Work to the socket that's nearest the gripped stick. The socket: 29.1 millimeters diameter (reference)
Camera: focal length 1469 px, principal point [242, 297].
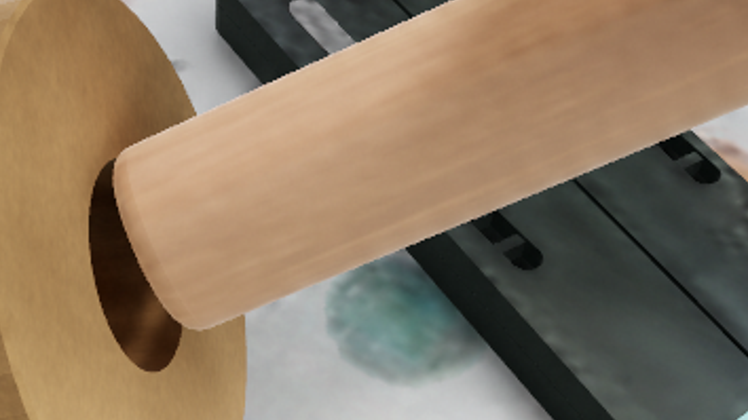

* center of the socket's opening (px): [139, 264]
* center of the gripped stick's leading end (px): [150, 246]
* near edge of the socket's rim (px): [92, 274]
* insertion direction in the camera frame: [-0.93, 0.16, 0.34]
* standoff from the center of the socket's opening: 3 mm
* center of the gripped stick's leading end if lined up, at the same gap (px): [160, 261]
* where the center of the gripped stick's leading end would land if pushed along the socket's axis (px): [128, 250]
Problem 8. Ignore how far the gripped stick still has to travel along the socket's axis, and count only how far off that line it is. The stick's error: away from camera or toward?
Toward the camera.
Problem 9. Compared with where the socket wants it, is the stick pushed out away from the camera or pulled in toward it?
Pulled in
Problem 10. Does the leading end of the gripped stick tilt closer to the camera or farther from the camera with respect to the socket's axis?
closer
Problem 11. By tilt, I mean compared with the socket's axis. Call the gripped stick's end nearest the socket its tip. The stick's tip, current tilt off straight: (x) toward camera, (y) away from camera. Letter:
x
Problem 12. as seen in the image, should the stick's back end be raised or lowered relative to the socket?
it should be lowered.
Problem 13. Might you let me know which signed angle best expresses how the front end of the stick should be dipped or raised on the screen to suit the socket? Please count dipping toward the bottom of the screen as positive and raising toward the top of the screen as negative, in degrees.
-13°
